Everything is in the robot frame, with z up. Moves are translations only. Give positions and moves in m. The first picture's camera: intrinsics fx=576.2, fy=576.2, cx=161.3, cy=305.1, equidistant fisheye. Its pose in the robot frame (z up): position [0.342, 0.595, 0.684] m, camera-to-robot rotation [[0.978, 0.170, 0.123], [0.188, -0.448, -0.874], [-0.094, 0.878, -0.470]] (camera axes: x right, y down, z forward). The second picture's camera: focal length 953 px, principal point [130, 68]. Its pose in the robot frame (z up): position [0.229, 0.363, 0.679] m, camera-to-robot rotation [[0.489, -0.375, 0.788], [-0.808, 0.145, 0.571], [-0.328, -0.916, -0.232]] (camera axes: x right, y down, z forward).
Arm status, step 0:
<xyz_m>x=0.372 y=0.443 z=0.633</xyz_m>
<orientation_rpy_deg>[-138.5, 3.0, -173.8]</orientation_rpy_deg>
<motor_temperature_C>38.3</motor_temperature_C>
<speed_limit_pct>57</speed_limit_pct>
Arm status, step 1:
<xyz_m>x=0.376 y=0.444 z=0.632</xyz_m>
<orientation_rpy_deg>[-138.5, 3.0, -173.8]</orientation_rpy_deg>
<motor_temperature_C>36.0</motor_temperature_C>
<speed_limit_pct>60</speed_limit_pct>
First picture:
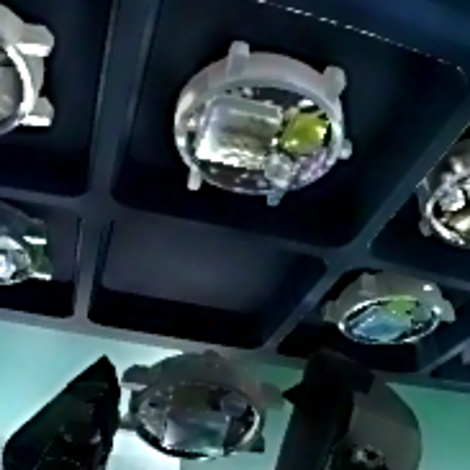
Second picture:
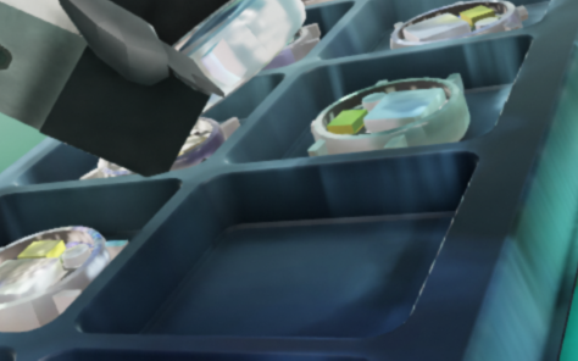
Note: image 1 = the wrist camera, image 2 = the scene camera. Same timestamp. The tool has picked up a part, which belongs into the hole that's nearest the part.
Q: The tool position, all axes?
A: x=0.376 y=0.444 z=0.632

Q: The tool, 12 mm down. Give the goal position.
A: x=0.376 y=0.444 z=0.620
